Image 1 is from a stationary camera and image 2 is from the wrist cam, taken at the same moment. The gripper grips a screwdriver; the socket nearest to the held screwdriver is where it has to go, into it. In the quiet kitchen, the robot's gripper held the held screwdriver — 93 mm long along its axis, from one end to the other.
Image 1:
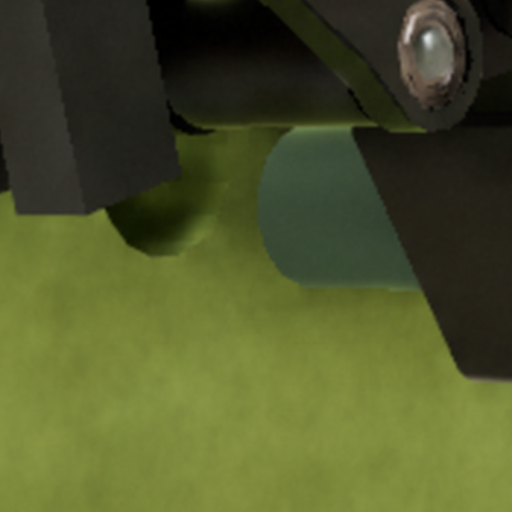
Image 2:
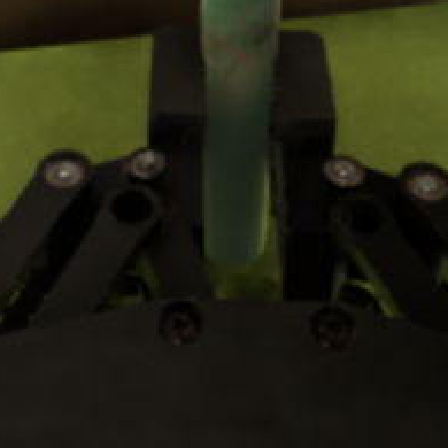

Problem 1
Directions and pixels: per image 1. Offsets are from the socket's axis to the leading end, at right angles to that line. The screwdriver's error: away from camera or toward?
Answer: Away from the camera.

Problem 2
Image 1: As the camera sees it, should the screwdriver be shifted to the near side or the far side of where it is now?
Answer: the near side

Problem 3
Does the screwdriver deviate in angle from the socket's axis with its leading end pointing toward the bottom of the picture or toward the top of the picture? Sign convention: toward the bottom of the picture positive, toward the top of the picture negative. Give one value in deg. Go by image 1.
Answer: -0.1

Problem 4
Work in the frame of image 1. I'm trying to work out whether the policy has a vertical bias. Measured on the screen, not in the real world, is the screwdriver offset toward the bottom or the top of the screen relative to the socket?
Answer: Bottom

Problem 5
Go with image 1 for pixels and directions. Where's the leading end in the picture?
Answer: (300, 205)

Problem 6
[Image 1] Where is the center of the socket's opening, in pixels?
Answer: (164, 162)

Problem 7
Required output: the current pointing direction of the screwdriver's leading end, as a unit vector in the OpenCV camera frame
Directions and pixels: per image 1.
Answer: [-0.76, 0.07, 0.64]

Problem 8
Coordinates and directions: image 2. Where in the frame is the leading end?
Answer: (232, 244)

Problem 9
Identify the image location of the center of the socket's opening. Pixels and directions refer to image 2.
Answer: (251, 304)

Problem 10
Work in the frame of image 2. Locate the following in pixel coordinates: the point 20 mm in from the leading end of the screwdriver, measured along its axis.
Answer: (235, 144)

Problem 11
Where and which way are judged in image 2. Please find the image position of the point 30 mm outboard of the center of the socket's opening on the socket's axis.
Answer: (257, 152)

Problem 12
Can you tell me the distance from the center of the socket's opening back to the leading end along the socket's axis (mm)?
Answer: 6.4 mm

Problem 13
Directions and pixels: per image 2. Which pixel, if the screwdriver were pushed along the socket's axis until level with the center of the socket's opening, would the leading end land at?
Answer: (231, 275)

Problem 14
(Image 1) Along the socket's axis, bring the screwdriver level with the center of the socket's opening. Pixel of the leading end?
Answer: (223, 205)

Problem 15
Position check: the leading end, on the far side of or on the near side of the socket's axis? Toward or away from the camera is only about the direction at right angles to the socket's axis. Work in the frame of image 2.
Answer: far side
